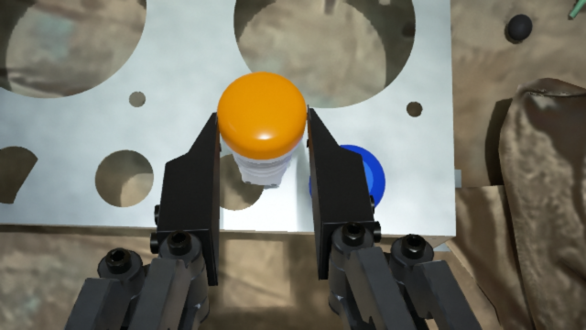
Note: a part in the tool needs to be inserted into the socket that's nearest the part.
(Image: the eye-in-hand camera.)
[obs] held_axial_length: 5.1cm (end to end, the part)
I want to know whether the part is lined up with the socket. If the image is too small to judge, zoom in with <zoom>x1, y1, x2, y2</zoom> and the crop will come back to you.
<zoom>140, 60, 340, 260</zoom>
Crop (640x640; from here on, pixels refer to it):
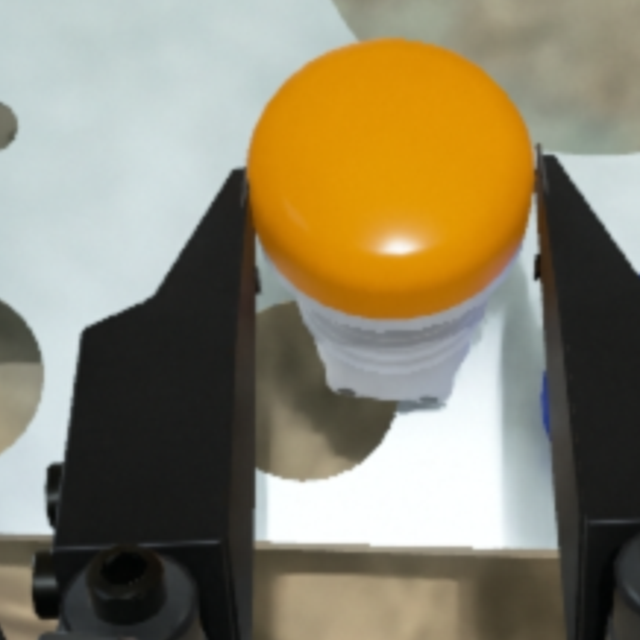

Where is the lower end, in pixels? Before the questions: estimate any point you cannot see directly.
(393, 358)

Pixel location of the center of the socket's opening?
(305, 389)

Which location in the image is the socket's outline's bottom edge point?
(304, 482)

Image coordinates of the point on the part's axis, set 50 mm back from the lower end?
(390, 145)

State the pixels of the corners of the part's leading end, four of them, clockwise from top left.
(339, 307), (458, 319), (448, 410), (327, 398)

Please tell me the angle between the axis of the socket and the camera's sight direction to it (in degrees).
10 degrees

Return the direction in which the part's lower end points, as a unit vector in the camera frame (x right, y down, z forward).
[-0.04, 0.40, 0.91]

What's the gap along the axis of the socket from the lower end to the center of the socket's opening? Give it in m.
Unclear when looking along the axis: probably 0.0000 to 0.0190 m. A look from the side would help.

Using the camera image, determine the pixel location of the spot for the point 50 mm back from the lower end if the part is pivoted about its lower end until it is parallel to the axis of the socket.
(391, 255)

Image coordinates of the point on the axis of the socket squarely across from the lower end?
(304, 384)

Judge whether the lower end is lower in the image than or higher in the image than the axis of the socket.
Higher

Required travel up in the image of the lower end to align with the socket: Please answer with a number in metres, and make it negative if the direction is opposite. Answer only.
-0.0032

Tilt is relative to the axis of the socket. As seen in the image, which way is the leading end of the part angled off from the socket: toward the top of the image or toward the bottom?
bottom

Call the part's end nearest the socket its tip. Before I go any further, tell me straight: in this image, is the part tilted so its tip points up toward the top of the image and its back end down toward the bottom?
No

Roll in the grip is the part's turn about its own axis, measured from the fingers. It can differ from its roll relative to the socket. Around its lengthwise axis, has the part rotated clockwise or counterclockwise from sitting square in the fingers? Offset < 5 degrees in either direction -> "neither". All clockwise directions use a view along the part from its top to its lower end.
Clockwise

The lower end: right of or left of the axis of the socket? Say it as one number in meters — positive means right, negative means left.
0.0101

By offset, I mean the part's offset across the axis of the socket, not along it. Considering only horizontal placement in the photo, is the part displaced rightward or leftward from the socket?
It's displaced rightward.
